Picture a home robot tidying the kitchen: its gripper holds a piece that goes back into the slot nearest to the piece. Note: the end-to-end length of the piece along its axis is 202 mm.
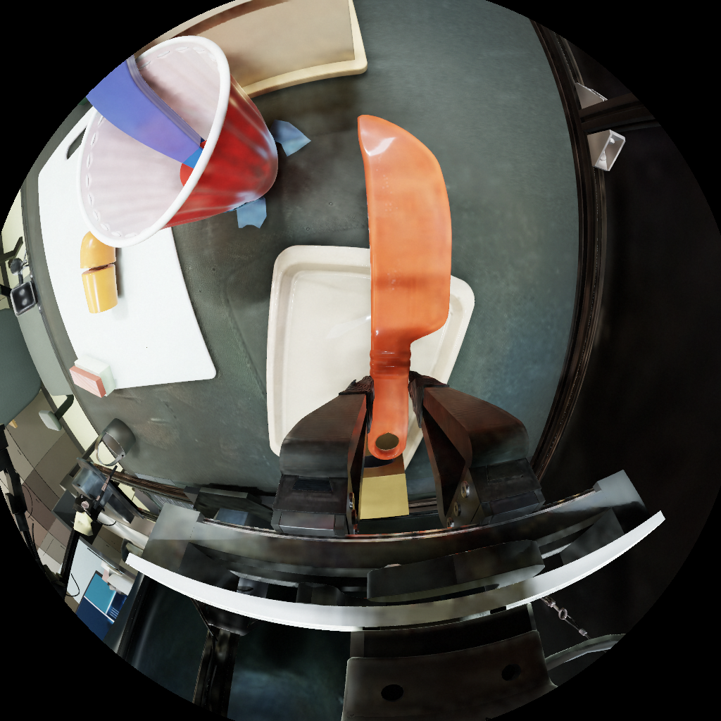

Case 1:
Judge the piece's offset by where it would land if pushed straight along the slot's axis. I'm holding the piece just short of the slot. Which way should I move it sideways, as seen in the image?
Left.
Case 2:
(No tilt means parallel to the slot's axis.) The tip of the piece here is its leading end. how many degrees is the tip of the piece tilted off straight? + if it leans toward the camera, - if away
+2°
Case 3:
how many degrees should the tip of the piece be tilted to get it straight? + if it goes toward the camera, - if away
-2°
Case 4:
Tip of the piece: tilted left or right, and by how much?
Left by 11°
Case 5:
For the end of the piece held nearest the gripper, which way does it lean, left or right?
right
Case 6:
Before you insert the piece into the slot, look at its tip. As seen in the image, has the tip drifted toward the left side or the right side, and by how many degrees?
The left side, 11 degrees
